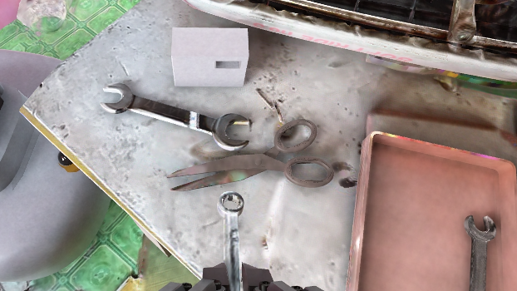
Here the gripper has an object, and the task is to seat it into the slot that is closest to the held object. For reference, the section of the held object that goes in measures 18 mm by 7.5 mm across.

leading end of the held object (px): (230, 193)
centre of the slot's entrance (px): (227, 64)
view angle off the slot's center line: 54 degrees
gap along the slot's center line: 118.1 mm
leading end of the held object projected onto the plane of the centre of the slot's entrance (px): (227, 54)
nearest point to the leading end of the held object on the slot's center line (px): (230, 198)
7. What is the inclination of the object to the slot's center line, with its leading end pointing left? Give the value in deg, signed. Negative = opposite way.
+1
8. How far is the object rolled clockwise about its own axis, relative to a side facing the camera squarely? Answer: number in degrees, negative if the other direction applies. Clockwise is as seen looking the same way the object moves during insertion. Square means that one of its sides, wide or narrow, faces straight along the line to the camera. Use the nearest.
+4
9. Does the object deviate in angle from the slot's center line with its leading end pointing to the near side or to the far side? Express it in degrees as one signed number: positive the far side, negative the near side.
+18
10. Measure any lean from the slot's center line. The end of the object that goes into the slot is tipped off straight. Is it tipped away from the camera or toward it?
away
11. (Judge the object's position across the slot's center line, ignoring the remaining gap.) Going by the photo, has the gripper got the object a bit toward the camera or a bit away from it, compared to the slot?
A bit toward the camera, 13.4 mm.
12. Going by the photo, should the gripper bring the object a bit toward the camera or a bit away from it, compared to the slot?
A bit away from the camera, 13.4 mm.
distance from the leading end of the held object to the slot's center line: 13.4 mm
